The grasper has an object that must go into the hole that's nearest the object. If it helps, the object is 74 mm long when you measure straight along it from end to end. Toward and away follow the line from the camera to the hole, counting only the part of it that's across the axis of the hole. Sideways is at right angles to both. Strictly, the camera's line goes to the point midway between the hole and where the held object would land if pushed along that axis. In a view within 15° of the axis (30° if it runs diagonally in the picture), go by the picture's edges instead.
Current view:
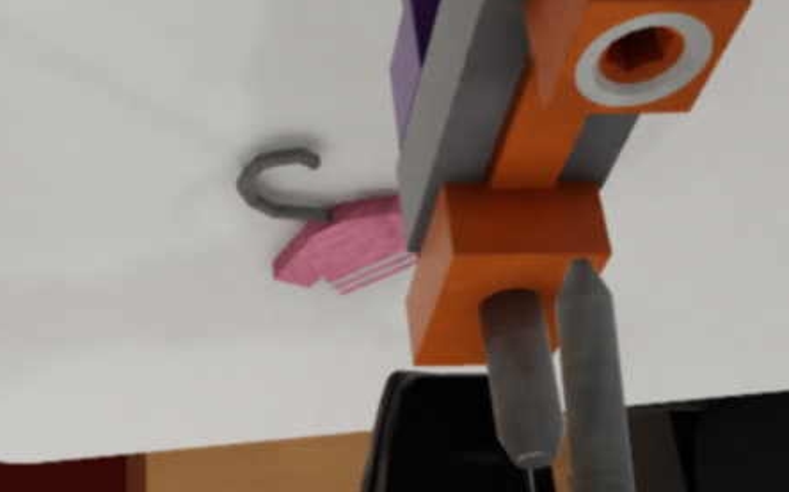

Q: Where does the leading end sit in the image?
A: (579, 260)
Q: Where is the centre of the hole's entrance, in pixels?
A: (642, 61)
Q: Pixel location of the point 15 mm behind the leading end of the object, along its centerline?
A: (592, 385)
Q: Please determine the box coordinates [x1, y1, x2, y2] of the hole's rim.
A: [596, 29, 689, 92]
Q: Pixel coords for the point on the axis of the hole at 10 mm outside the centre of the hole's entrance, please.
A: (660, 130)
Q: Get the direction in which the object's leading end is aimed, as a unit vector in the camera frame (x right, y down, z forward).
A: [0.03, -0.93, 0.38]
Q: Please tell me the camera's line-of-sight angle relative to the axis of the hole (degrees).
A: 51
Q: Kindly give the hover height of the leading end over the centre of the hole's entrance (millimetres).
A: 24
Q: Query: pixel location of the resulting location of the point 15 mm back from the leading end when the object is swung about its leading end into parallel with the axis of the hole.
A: (603, 381)
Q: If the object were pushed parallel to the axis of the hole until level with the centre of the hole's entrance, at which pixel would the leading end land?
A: (546, 94)
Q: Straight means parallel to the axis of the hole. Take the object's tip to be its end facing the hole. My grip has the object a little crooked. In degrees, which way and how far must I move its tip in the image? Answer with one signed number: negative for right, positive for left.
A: 5°
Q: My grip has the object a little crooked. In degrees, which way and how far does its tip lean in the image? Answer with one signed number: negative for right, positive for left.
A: -5°
